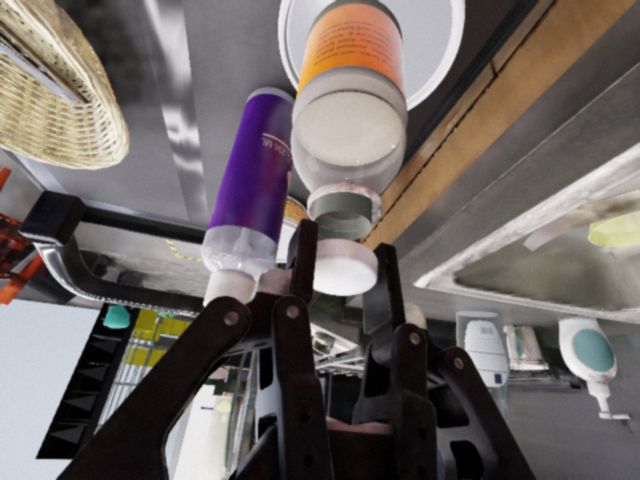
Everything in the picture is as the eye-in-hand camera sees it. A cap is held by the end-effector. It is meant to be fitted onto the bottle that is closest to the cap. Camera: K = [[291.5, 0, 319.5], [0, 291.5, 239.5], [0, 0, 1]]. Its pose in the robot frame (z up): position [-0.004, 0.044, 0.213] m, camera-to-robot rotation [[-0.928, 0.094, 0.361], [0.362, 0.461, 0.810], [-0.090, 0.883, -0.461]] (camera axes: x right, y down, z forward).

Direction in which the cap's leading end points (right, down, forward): [0.12, -0.81, 0.58]
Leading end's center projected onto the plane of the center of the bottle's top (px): x=341, y=224
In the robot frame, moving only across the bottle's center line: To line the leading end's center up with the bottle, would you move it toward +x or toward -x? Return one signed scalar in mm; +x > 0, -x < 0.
-4.4
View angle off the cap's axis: 58°
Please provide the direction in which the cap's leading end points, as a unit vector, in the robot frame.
[0.02, 0.14, -0.99]
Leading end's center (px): x=339, y=261
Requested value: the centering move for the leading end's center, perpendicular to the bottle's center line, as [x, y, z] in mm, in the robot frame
[-4.4, -8.8, 0.0]
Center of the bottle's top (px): x=344, y=214
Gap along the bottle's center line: 19.5 mm
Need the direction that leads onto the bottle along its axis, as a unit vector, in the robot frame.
[0.00, 0.00, -1.00]
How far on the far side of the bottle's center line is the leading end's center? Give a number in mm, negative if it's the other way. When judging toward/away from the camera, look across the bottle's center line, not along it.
9.8
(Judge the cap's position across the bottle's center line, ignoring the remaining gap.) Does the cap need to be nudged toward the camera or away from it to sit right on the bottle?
Toward it
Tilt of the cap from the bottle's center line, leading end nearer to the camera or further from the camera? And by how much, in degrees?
8° further
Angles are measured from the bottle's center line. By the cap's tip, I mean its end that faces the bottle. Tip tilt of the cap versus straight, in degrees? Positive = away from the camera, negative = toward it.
+8°
